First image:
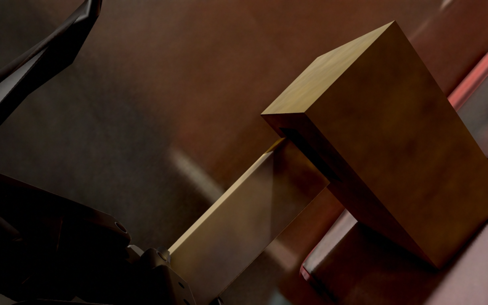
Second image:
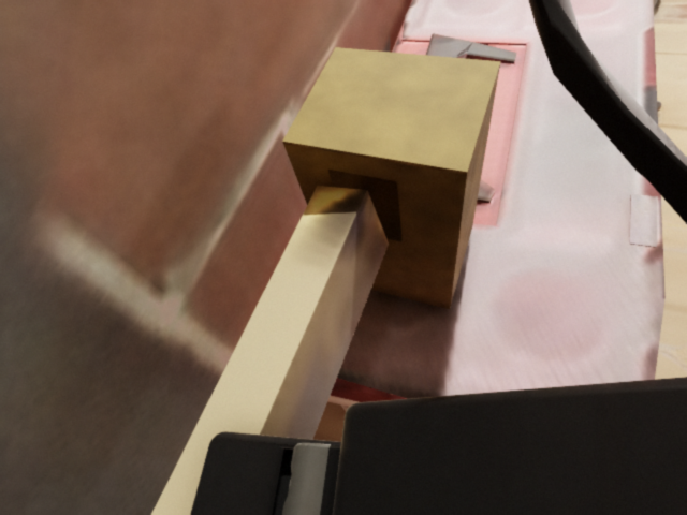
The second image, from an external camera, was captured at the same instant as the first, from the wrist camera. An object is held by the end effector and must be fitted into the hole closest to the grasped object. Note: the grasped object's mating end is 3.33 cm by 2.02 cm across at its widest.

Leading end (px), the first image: x=303, y=158
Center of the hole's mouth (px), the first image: x=309, y=153
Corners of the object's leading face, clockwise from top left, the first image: x=279, y=138, x=287, y=136, x=331, y=182, x=317, y=177
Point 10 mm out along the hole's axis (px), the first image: x=296, y=166
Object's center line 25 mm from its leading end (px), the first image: x=271, y=190
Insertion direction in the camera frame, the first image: [0.70, -0.71, 0.05]
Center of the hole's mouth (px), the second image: x=367, y=208
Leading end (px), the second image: x=355, y=215
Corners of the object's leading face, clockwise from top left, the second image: x=317, y=184, x=367, y=189, x=389, y=243, x=345, y=237
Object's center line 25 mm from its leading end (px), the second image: x=331, y=270
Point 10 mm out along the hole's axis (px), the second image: x=359, y=229
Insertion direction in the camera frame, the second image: [0.35, -0.84, 0.42]
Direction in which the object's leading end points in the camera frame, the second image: [0.36, -0.83, 0.43]
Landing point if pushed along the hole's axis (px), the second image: x=358, y=208
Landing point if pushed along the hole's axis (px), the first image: x=307, y=154
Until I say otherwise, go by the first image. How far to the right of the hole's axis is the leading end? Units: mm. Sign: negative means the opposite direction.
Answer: -0.2
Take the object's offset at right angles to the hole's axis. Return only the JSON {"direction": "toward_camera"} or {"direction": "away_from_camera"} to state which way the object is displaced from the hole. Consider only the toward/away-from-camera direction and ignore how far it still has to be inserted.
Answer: {"direction": "away_from_camera"}
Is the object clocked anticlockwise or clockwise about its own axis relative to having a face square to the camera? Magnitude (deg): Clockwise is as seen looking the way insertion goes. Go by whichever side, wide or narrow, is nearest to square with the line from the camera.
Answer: 14° clockwise
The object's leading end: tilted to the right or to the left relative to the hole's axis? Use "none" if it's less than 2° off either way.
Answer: none
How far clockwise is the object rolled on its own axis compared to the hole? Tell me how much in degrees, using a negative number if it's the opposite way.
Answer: -10
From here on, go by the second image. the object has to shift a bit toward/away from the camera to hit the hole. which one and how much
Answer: toward, 3.0 mm
